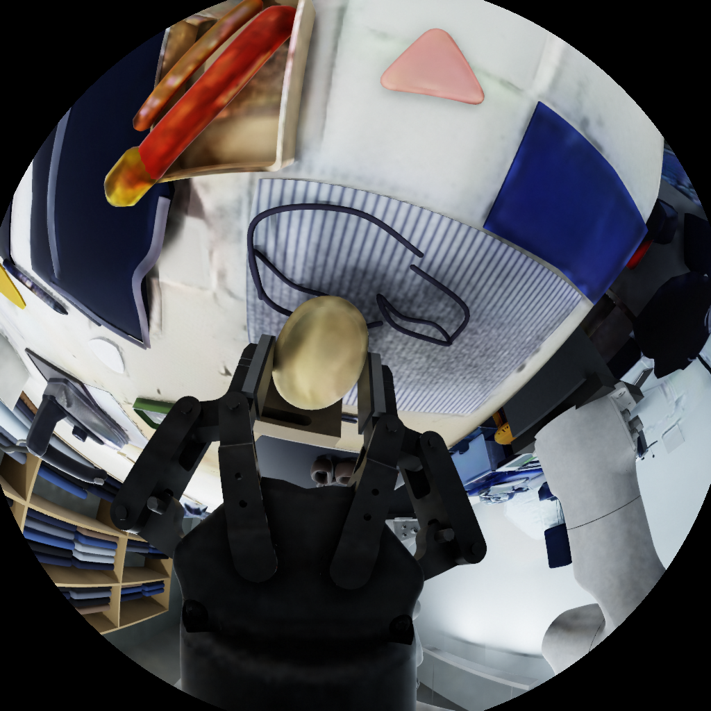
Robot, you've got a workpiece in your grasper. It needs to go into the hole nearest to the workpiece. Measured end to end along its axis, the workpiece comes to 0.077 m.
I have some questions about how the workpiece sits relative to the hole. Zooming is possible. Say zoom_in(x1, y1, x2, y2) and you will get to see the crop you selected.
zoom_in(200, 260, 420, 480)
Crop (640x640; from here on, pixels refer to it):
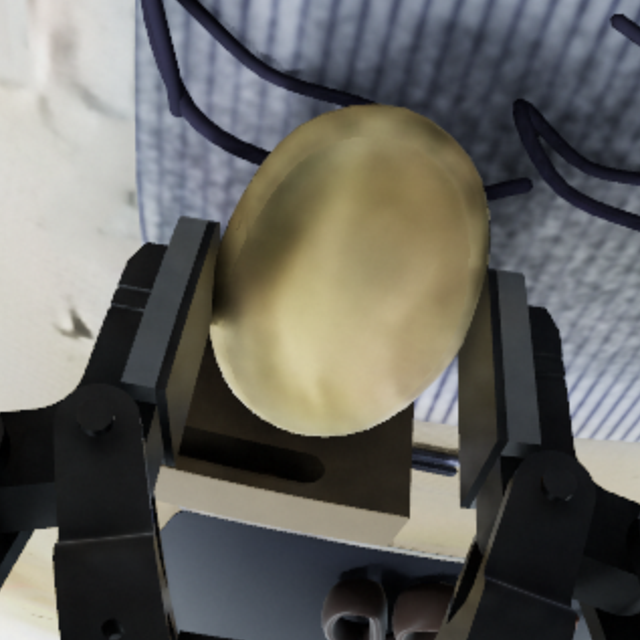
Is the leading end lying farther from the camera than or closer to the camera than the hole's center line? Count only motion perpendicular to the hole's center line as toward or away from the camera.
farther
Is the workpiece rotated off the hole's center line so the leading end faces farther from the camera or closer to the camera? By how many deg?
closer, 8.5 deg
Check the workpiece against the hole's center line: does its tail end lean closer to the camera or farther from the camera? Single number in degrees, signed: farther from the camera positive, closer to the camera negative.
+8.5
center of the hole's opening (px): (239, 453)
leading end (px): (298, 429)
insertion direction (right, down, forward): [-0.35, 0.64, 0.68]
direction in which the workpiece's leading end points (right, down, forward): [-0.34, 0.74, 0.58]
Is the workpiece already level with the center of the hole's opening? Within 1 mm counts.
no
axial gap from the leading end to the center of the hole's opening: 10.2 mm
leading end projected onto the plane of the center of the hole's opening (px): (289, 451)
